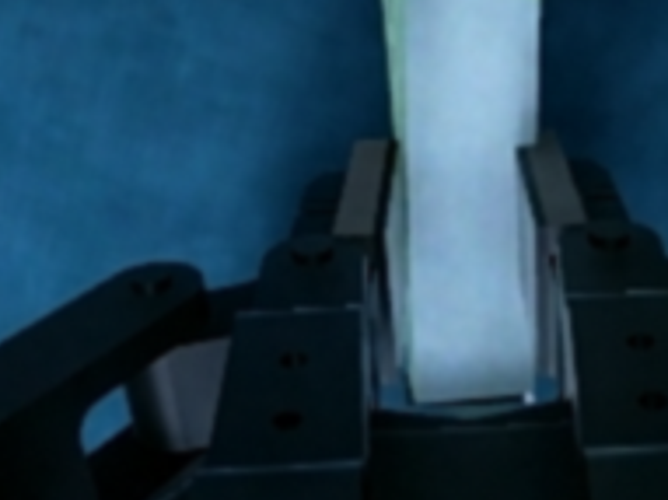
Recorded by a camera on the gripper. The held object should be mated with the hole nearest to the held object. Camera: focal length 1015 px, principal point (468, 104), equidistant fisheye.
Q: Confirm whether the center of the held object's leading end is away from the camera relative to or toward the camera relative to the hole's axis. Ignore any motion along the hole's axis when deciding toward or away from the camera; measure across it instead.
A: Toward

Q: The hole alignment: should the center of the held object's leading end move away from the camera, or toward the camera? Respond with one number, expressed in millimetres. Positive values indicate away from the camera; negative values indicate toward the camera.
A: 7.4

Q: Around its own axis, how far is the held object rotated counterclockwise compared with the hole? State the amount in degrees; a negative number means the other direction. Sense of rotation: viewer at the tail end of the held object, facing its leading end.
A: 5

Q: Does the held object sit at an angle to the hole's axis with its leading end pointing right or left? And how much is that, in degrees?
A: 1° right

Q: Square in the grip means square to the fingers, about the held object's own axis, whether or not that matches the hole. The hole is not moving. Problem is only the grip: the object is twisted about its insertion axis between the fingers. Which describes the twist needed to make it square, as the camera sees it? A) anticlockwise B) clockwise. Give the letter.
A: B

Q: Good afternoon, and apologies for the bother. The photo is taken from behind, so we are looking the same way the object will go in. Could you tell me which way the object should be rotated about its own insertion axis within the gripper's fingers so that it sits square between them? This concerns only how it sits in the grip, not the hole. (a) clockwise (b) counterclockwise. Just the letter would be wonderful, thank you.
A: a

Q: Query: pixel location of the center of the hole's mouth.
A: (467, 387)

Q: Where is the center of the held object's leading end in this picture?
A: (470, 387)

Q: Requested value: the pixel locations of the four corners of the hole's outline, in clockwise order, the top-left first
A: (404, 372), (527, 369), (534, 402), (403, 406)

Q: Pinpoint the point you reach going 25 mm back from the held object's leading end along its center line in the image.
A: (468, 244)

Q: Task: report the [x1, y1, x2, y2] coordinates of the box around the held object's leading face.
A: [408, 369, 534, 405]

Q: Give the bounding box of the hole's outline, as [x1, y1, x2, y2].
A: [403, 369, 534, 406]

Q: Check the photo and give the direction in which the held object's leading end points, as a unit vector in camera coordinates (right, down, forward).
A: [0.01, 0.98, 0.20]

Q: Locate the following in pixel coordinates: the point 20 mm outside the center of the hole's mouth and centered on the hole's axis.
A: (466, 281)

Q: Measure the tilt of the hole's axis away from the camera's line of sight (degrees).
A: 62

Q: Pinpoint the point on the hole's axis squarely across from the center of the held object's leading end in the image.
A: (467, 367)

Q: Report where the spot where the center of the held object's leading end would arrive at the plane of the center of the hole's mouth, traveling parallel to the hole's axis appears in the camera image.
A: (470, 408)

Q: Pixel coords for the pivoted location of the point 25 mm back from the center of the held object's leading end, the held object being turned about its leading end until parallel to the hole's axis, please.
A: (469, 245)
